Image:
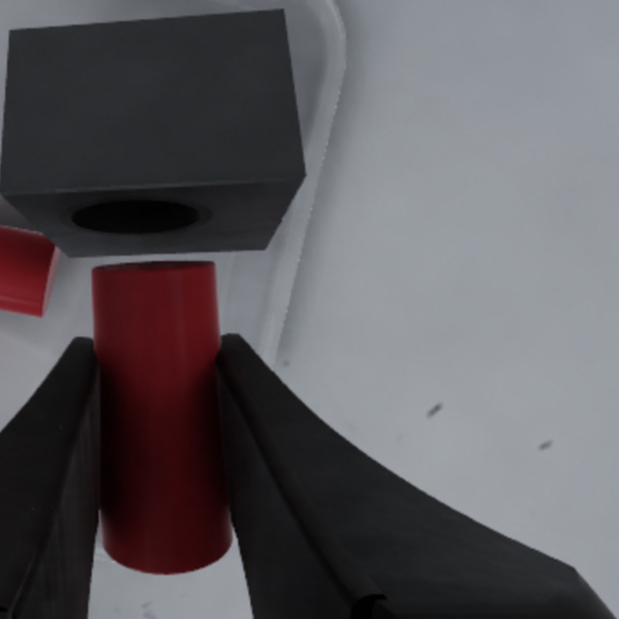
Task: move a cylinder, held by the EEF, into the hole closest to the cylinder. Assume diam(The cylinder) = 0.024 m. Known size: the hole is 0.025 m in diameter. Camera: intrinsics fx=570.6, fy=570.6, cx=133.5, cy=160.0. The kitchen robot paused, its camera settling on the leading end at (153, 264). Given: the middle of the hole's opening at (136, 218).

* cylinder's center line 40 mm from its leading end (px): (164, 484)
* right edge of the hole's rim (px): (200, 217)
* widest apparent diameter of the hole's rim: 130 px
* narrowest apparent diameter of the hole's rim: 34 px
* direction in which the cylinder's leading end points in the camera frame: [-0.05, -0.99, 0.12]
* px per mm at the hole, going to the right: 5.2
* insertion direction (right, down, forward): [-0.02, -0.94, 0.35]
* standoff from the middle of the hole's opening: 8.4 mm
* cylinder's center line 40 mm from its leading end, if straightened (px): (160, 502)
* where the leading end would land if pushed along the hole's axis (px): (151, 222)
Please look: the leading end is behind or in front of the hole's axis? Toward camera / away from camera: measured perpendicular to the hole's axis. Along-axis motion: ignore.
behind
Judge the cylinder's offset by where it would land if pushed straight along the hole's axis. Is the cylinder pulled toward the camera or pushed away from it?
pushed
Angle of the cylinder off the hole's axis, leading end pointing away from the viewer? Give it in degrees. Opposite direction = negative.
-14
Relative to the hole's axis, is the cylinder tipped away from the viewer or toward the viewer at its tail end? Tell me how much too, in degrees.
away, 14°
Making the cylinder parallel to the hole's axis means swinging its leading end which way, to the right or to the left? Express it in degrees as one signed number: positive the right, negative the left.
1
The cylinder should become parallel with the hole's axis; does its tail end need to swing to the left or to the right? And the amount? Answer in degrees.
left, 1°
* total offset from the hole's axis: 4.2 mm
